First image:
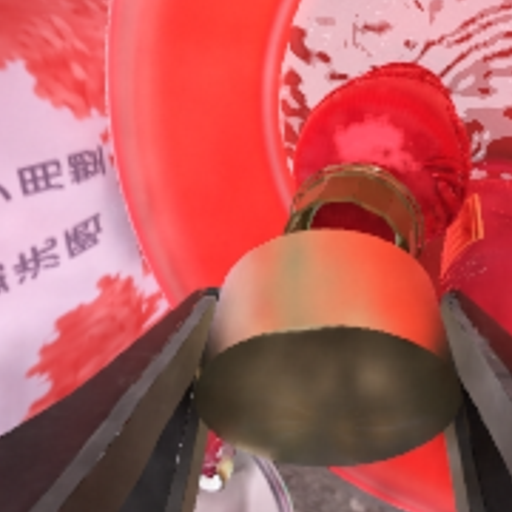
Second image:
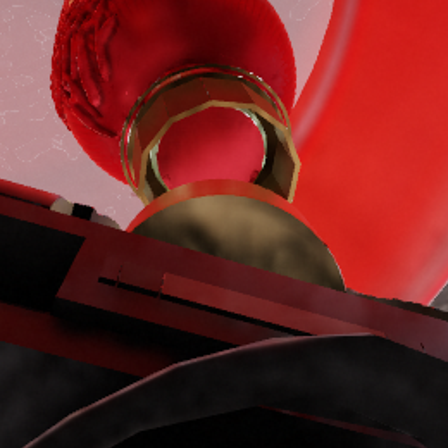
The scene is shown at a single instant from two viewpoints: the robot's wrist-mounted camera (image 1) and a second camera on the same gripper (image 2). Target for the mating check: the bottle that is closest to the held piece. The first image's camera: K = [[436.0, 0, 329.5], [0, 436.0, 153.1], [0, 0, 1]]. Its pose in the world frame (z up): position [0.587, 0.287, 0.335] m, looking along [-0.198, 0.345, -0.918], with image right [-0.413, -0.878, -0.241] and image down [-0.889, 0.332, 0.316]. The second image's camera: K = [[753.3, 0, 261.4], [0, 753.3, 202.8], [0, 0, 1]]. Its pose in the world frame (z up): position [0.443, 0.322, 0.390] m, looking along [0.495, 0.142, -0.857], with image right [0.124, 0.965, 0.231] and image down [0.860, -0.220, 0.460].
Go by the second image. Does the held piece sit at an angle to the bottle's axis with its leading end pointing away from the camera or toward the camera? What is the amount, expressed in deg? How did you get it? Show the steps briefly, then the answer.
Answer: If it were straight, the held piece would be seen about 36° from end-on
It's seen about 17° from end-on
Its tail end leans 36 - 17 = 19° toward the camera, so its leading end points away from the camera
Answer: 19 degrees away
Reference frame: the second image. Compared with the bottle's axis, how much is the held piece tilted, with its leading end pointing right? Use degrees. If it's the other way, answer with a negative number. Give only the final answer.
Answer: +3
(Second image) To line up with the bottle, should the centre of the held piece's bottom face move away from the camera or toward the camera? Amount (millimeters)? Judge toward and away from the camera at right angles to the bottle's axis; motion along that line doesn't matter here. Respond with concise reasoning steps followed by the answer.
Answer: The second image: leading end at [220, 286], bottle at [220, 178]
The first image: leading end at [327, 306], bottle at [343, 258]
Let g be the gap along the axis, d the offset away from the second image's camera, and s the offset to the right in the second image
s ≈ -9.0 mm
In the second image it looks 21.5 mm out along the axis: 0.47 g + 0.88 d + 0.04 s = 21.5
In the first image it looks 11.0 mm out along the axis: 0.57 g - 0.51 d + 0.65 s = 11.0
Solving: g = 35.0 mm, d = 6.1 mm
Answer: 6.1 mm toward
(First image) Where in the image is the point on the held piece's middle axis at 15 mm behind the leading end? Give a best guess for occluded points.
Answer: [327, 371]
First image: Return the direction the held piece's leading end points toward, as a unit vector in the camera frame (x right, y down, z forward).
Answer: [0.00, -0.54, 0.84]
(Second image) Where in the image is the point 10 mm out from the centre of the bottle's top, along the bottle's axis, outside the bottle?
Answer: [228, 195]
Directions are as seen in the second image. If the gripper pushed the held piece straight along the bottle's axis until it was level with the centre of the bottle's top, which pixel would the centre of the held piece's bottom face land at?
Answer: [194, 210]
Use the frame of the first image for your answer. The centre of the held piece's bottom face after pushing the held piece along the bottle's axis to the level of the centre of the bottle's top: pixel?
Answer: [356, 231]
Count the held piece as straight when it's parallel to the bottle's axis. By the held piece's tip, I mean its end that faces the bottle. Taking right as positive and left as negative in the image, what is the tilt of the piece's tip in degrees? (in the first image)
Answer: -17°
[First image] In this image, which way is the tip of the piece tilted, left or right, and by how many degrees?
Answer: Left, 17 degrees
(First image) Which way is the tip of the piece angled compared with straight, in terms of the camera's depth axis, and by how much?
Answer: Toward the camera, 9°
